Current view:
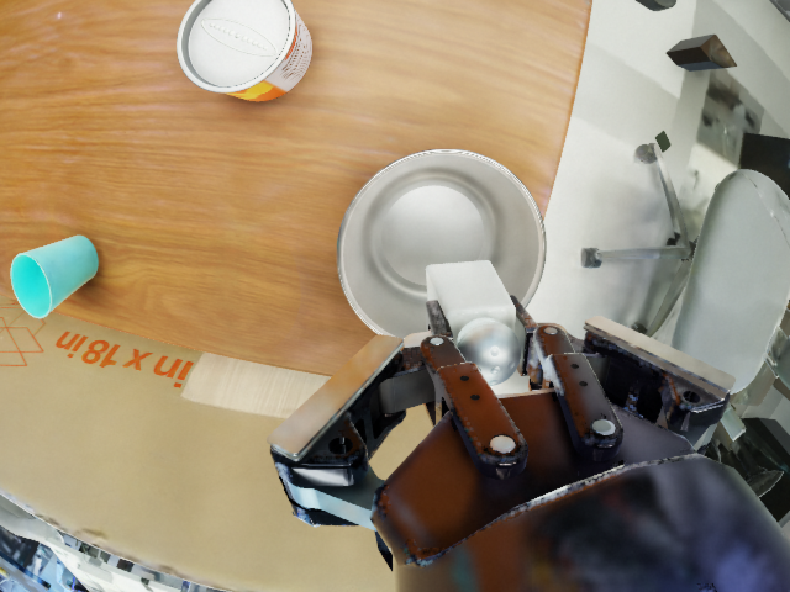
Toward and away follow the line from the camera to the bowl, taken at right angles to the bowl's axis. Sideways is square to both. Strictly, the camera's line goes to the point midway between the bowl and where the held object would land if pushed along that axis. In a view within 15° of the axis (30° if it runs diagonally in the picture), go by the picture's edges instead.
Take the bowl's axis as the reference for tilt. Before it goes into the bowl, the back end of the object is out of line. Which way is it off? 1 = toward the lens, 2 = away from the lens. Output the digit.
1

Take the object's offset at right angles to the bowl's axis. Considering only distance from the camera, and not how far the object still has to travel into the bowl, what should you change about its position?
Move it closer to the camera
